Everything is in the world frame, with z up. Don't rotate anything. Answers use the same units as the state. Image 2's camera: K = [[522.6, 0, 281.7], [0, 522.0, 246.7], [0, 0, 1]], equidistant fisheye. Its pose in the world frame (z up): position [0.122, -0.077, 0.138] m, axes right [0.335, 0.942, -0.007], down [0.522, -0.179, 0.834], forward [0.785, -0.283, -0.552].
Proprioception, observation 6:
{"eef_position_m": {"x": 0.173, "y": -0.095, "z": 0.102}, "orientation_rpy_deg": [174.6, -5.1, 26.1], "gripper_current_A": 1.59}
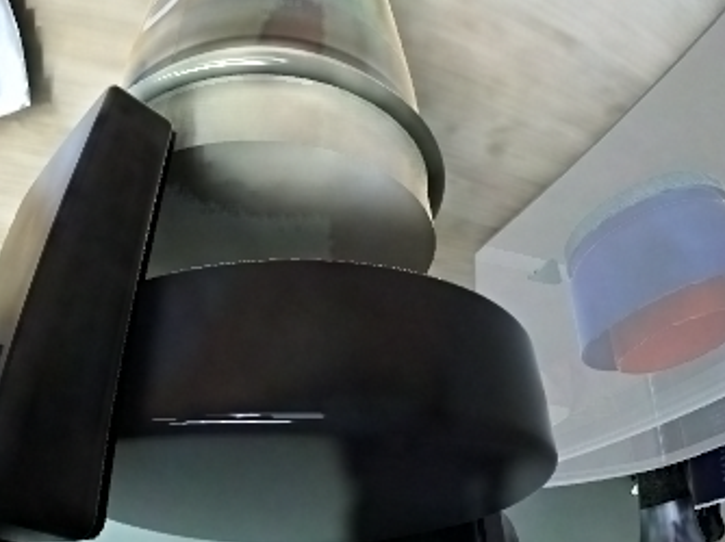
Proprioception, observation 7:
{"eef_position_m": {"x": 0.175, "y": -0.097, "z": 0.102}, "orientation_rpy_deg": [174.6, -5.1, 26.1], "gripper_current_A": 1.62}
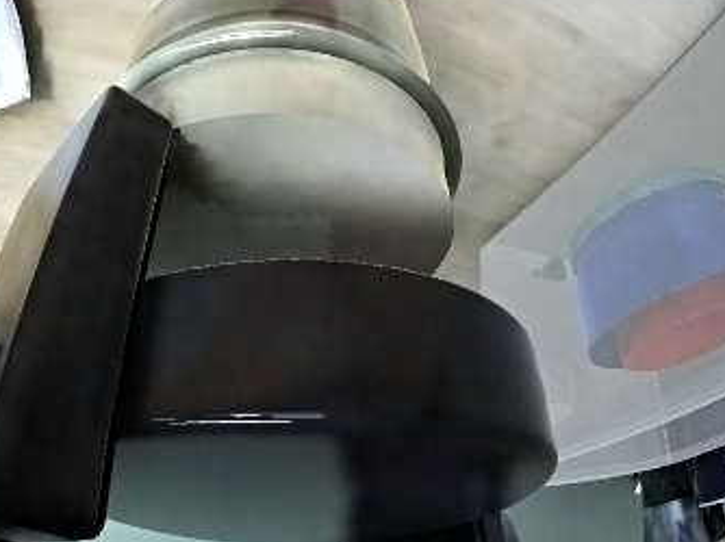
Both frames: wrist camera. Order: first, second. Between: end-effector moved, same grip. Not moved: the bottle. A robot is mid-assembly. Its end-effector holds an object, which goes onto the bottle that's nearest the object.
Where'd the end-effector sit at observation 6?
{"x": 0.173, "y": -0.095, "z": 0.102}

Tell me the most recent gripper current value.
1.62 A

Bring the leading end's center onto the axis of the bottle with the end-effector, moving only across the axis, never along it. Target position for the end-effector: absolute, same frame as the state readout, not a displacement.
{"x": 0.175, "y": -0.100, "z": 0.102}
